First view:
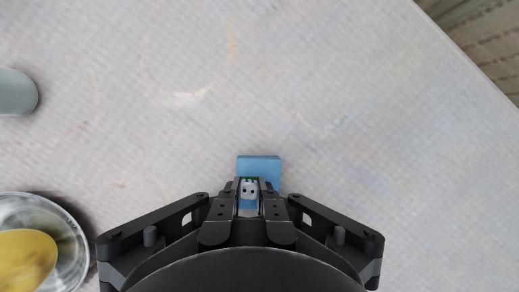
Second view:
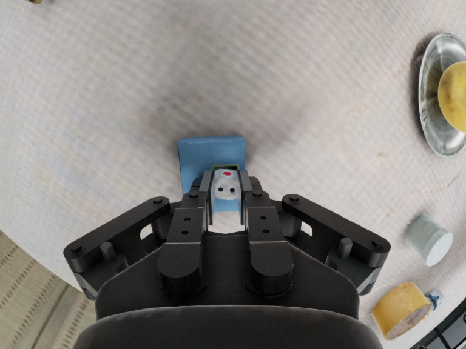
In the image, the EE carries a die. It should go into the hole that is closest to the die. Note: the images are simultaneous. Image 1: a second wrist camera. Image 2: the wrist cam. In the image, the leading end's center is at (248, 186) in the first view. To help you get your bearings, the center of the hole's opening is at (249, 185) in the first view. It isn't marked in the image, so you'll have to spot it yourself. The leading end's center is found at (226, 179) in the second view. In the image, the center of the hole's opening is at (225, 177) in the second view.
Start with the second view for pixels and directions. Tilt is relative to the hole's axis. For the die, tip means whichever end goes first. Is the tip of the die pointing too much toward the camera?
Yes
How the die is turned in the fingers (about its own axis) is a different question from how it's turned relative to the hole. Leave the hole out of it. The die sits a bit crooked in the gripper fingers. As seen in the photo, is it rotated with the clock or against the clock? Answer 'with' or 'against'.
with
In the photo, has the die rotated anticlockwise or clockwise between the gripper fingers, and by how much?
It has rotated 5.7° clockwise between the fingers.
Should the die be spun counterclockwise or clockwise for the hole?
Counterclockwise
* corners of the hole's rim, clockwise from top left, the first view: (241, 177), (257, 178), (256, 193), (241, 193)
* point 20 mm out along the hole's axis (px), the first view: (248, 193)
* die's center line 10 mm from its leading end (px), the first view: (248, 189)
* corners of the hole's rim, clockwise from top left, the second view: (213, 166), (237, 165), (237, 187), (214, 188)
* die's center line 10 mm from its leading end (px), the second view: (226, 185)
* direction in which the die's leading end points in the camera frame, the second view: [-0.04, -0.45, 0.89]
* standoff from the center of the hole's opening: 3.2 mm
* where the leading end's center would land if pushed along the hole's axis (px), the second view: (226, 177)
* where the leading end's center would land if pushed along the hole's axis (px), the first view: (249, 185)
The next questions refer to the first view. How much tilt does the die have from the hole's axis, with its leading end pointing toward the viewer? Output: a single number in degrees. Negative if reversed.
-5.5
